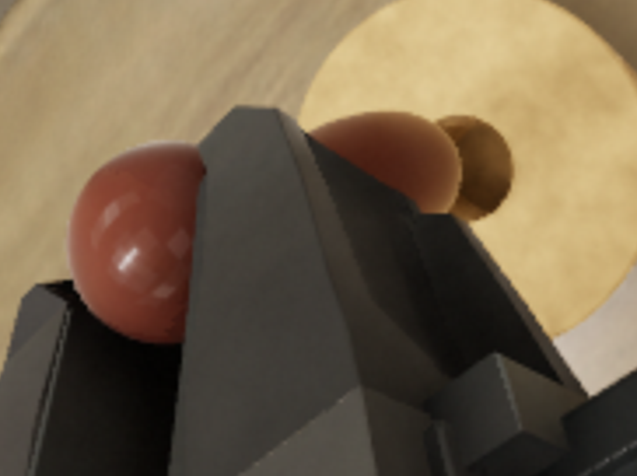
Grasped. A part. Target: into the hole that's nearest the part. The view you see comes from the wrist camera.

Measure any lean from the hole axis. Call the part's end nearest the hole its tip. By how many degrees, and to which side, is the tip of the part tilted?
2.5° to the right

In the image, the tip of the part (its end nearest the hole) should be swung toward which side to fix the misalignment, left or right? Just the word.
left

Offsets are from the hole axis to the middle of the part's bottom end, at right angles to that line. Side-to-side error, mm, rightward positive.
2 mm

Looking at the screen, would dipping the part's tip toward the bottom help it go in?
Yes

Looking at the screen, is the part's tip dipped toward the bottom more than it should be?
No
